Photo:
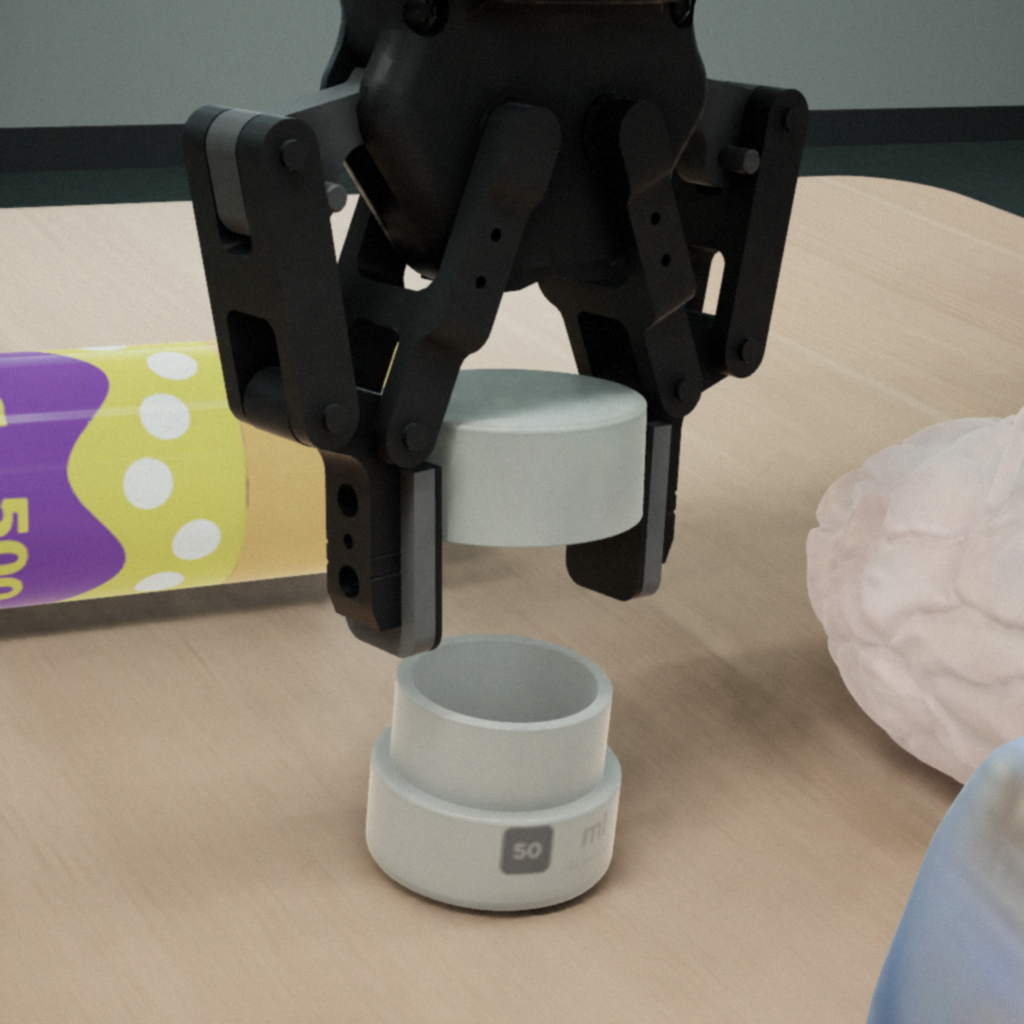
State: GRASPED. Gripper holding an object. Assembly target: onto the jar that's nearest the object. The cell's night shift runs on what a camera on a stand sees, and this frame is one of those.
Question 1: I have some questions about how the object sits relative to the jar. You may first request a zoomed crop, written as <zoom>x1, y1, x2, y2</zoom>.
<zoom>240, 280, 800, 840</zoom>
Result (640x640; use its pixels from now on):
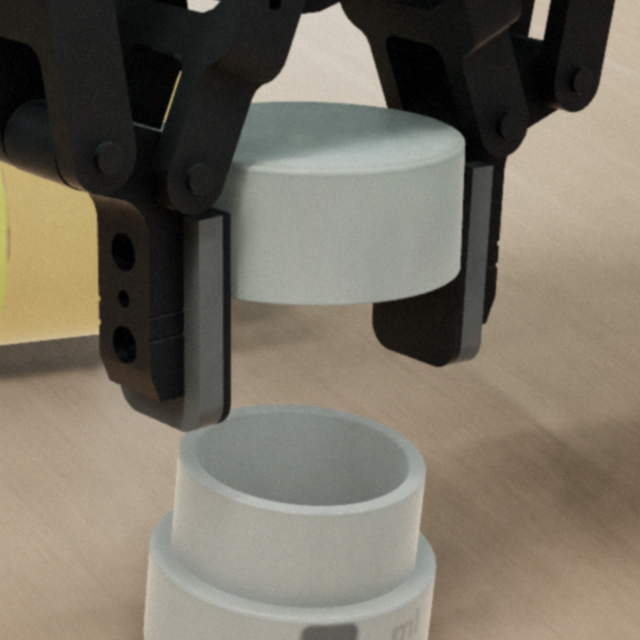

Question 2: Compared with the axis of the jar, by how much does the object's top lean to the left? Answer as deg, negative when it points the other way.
4

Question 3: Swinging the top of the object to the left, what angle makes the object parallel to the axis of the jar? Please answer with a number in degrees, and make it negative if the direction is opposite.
-4
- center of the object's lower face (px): (306, 262)
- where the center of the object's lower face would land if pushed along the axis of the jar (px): (289, 443)
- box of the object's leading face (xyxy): [153, 223, 460, 306]
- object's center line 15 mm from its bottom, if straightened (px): (314, 181)

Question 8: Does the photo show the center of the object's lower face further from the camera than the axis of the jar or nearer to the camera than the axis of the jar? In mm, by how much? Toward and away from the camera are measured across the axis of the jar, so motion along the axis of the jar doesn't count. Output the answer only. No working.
4.2 mm further

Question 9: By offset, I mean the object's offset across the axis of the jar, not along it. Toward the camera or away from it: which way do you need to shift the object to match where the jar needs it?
Toward
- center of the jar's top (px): (302, 455)

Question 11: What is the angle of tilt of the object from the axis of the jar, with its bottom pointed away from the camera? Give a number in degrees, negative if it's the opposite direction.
-6
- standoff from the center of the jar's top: 35.0 mm
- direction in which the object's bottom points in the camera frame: [-0.02, 0.96, 0.27]
